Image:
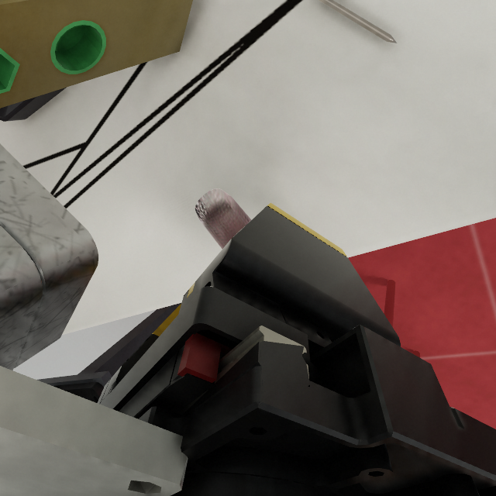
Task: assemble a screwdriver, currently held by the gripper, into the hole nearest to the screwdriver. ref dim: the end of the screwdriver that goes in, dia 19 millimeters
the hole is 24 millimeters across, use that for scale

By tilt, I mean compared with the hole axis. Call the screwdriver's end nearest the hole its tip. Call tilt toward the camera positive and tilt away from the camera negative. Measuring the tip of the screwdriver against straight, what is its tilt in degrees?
-14°
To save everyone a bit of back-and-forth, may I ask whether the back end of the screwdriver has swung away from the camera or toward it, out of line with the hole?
Toward
